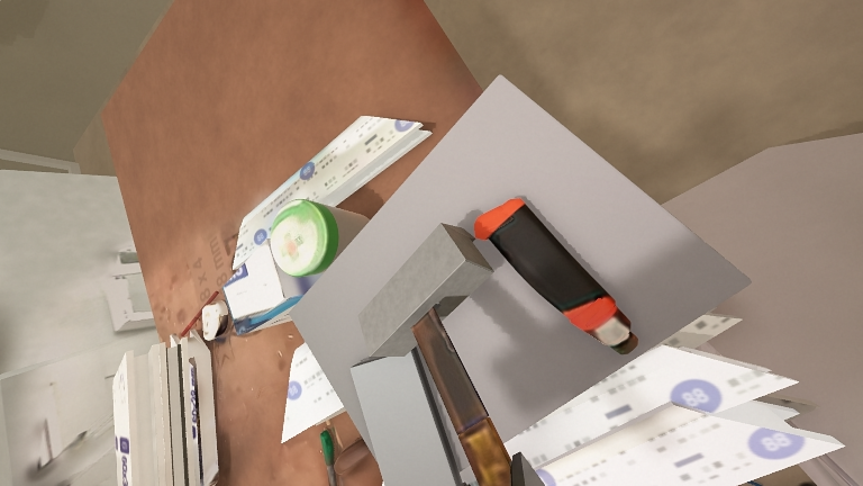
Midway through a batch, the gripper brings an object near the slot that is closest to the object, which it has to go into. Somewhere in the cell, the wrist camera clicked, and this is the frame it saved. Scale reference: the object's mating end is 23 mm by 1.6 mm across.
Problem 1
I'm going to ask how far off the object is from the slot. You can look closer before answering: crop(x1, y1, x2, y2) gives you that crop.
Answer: crop(300, 160, 550, 410)
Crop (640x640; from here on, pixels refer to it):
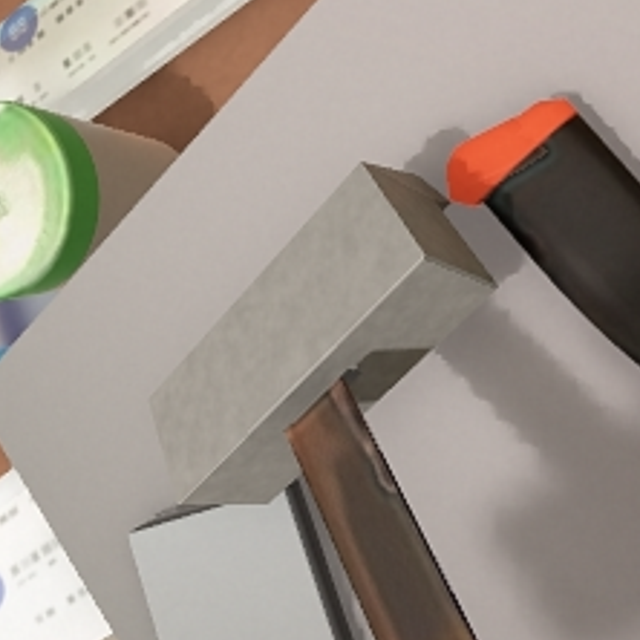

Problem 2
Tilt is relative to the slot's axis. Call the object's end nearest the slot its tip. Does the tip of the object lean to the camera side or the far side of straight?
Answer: It leans to the camera side, by 6°.

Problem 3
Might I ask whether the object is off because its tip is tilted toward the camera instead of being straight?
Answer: Yes

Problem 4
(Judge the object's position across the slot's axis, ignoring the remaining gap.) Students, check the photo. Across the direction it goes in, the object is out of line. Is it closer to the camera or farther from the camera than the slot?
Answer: Closer

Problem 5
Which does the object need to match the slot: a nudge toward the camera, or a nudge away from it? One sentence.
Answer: It needs a nudge away from the camera.

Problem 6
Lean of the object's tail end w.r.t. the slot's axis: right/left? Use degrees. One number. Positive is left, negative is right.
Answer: -1

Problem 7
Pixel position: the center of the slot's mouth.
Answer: (322, 402)

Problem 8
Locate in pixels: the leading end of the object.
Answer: (313, 404)

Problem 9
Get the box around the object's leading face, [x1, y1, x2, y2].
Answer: [284, 377, 343, 430]

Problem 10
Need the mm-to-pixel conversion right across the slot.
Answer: 3.8

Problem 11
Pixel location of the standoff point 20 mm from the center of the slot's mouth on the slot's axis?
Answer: (353, 469)

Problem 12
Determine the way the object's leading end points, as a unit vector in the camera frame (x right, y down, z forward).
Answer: [-0.42, -0.71, 0.57]

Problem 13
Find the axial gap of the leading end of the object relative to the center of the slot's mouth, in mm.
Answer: 6.9 mm

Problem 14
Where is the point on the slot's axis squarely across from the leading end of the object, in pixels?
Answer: (332, 424)

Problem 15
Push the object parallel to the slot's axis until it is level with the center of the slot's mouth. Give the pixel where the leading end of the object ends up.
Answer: (303, 381)
